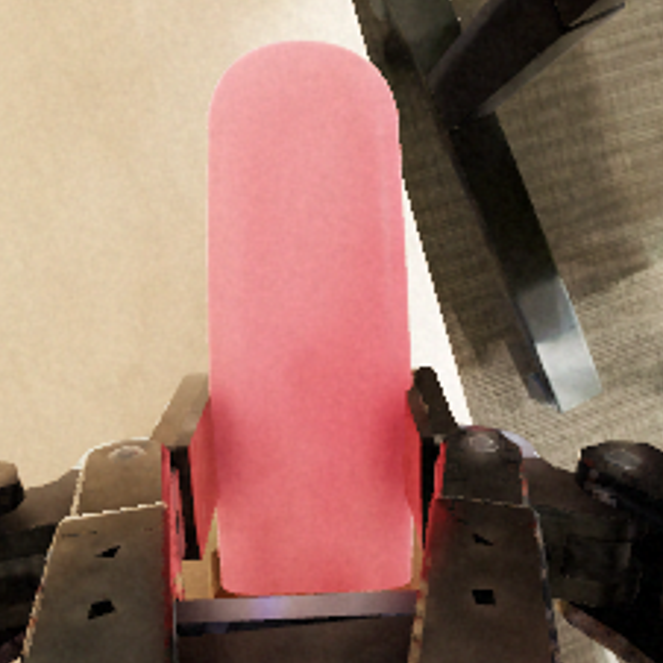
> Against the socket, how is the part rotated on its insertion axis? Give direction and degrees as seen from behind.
Clockwise 7.9°

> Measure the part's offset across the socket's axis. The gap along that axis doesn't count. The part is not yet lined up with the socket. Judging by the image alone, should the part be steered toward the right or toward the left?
Toward the left

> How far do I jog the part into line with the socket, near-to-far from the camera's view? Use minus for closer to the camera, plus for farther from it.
+1.9 mm

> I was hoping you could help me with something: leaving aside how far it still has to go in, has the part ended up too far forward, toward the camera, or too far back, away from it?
forward
